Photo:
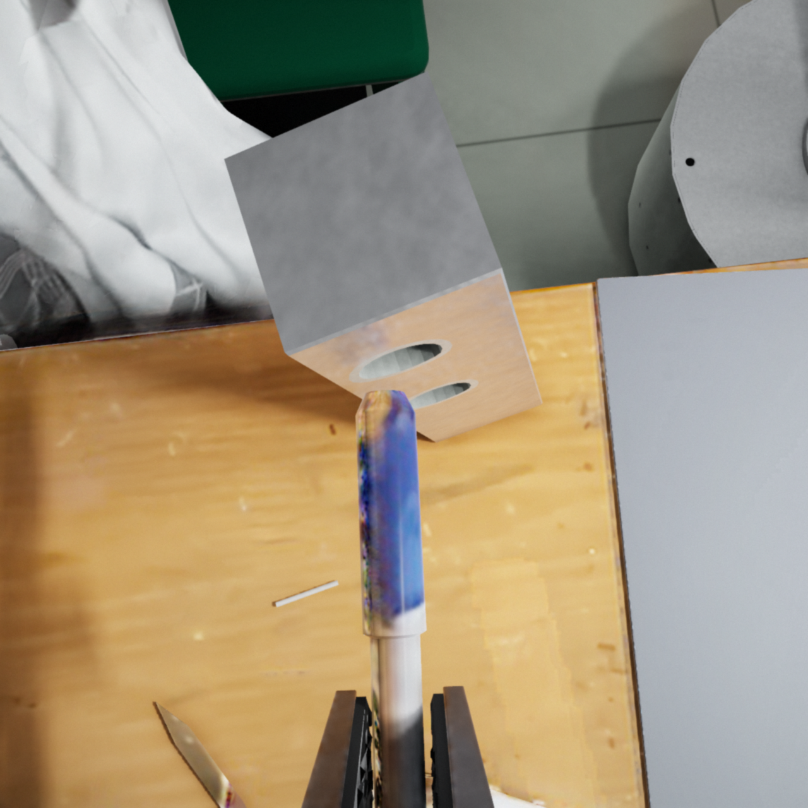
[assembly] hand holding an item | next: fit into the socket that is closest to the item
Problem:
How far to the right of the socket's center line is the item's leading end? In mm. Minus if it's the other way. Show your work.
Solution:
Leading end at (384, 392), socket at (401, 361)
Gap along the axis ≈ 5.1 mm
Pushed straight in, it lands at (377, 369)
Its miss has a component of 25.3 px to the left
Scale that way ≈ 4.99 px/mm
Offset = 25.3 / 4.99 = 5.1 mm
Final answer: -5.1
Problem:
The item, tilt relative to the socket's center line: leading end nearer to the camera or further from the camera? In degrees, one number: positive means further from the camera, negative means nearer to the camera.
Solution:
-4
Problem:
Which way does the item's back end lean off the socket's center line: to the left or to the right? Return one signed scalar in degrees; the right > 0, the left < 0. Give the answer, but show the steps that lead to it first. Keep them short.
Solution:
Leading end at (384, 392)
50 mm back along its center line: (394, 650)
If it were straight, that would be at (467, 639)
The difference has a component of 74.7 px to the left
At about 5.27 px/mm, that's 74.7 / 5.27 = 14.2 mm
Its back end leans asin(14.2 / 50) = 16° that way, so its leading end points to the right
Final answer: -16
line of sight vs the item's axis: 82 deg
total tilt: 17 deg
